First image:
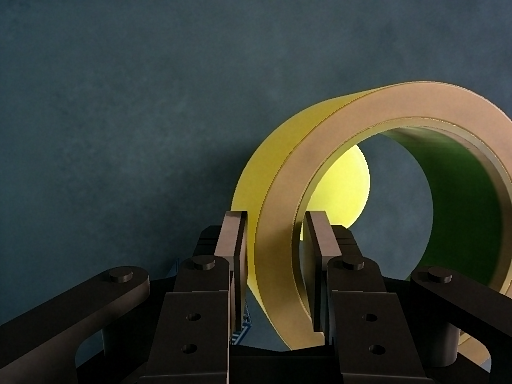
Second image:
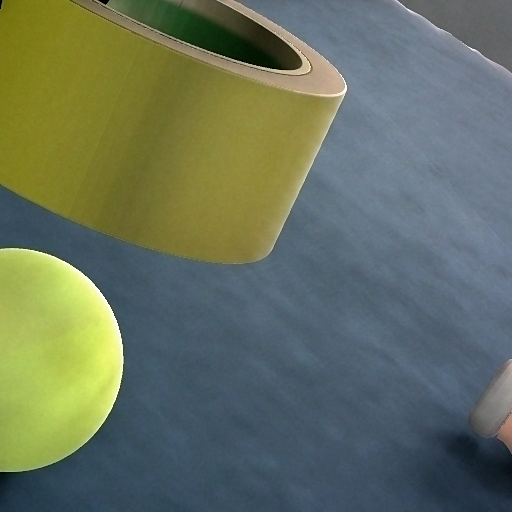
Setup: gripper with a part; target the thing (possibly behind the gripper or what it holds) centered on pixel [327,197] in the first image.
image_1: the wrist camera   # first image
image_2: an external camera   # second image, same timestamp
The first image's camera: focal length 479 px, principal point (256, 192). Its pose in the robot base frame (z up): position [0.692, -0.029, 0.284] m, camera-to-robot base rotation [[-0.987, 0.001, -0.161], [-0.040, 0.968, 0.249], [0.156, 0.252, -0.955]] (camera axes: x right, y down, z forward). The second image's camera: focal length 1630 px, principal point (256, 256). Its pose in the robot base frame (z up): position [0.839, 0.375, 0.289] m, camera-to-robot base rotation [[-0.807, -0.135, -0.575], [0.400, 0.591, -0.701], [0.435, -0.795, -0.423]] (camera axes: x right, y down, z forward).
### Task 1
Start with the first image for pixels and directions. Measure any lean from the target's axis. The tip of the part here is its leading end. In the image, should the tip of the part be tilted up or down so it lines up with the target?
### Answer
up
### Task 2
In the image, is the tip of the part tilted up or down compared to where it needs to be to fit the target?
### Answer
down
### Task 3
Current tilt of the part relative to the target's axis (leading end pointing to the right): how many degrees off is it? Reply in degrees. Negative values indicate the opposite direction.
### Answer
-3
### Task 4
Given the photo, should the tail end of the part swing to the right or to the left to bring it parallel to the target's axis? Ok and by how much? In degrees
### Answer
3° left
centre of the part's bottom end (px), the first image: (352, 218)
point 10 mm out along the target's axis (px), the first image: (333, 203)
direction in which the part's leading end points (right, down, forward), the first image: [-0.20, -0.11, 0.97]
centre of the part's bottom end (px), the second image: (101, 169)
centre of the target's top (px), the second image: (53, 272)
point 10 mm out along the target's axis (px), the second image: (67, 244)
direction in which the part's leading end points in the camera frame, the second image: [-0.40, 0.87, 0.30]
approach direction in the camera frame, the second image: [-0.43, 0.80, 0.42]
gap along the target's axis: 35.5 mm
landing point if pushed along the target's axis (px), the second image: (52, 271)
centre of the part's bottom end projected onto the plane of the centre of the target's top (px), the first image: (327, 196)
